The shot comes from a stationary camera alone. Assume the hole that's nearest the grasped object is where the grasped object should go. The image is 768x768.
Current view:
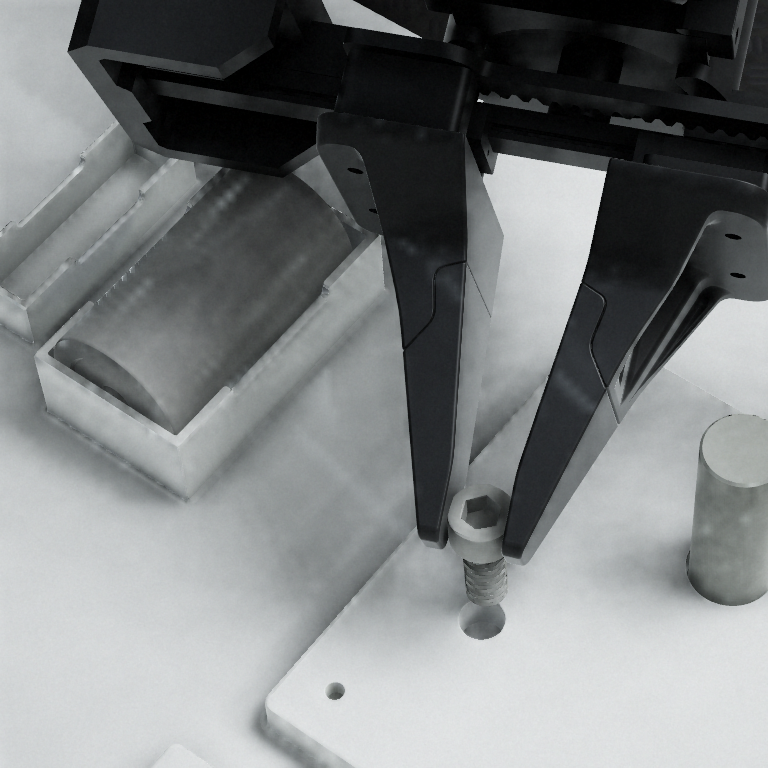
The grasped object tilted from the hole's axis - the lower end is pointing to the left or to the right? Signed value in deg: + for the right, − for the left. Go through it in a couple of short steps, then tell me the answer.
Lower end at (487, 589)
20 mm back along its center line: (482, 535)
If it were straight, that would be at (485, 535)
The difference has a component of 2.7 px to the left
At about 5.36 px/mm, that's 2.7 / 5.36 = 0.5 mm
Its back end leans asin(0.5 / 20) = 1° that way, so its lower end points to the right
Answer: +1
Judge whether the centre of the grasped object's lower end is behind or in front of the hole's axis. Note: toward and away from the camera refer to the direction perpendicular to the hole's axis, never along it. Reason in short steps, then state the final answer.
Lower end at (487, 589), hole at (481, 618)
Gap along the axis ≈ 4.1 mm
Pushed straight in, it lands at (487, 600)
Its miss has a component of 18.1 px away from the viewer
Scale that way ≈ 4.49 px/mm
Offset = 18.1 / 4.49 = 4.0 mm
Answer: behind
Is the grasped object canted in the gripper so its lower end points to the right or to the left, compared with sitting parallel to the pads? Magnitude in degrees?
0°
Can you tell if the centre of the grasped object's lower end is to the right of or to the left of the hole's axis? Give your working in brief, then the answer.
Lower end at (487, 589), hole at (481, 618)
Gap along the axis ≈ 4.1 mm
Pushed straight in, it lands at (487, 600)
Its miss has a component of 6.2 px to the right
Scale that way ≈ 5.17 px/mm
Offset = 6.2 / 5.17 = 1.2 mm
Answer: right
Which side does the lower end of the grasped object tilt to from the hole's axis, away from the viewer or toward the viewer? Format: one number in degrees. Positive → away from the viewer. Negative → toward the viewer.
0
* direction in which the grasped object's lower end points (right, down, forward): [0.07, 0.57, 0.82]
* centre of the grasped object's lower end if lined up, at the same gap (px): (481, 608)
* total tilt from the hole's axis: 1°
